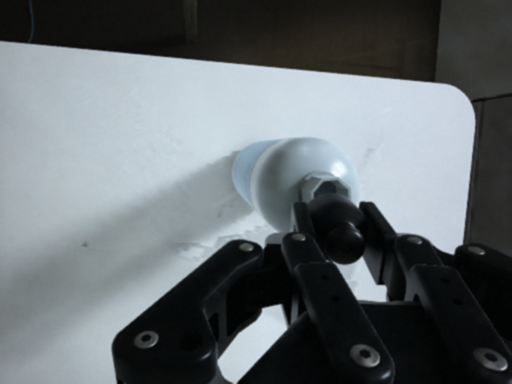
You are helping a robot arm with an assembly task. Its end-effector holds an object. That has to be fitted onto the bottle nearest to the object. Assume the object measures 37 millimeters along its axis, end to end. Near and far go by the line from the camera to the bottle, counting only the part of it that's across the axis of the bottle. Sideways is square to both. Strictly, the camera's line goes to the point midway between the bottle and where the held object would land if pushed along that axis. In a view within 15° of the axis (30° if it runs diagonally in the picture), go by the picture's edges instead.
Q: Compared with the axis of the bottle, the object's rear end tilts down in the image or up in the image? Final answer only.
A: Down
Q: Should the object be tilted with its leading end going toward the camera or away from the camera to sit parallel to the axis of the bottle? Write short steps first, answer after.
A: Leading end at [329, 219]
30 mm back along its center line: [342, 242]
If it were straight, that would be at [356, 234]
The difference has a component of 7.9 px toward the camera
At about 2.28 px/mm, that's 7.9 / 2.28 = 3.5 mm
Its rear end leans asin(3.5 / 30) = 7° that way, so its leading end points away from the camera
Answer: Toward
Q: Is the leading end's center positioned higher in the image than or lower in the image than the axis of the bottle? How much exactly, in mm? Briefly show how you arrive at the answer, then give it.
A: Leading end at [329, 219], bottle at [331, 198]
Gap along the axis ≈ 7.0 mm
Pushed straight on, it lands at [324, 216]
Its miss has a component of 19.6 px down in the image
Scale that way ≈ 1.98 px/mm
Offset = 19.6 / 1.98 = 9.9 mm
Answer: 9.9 mm lower
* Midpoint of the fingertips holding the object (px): [330, 219]
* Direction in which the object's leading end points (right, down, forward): [0.02, -0.23, 0.97]
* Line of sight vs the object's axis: 21°
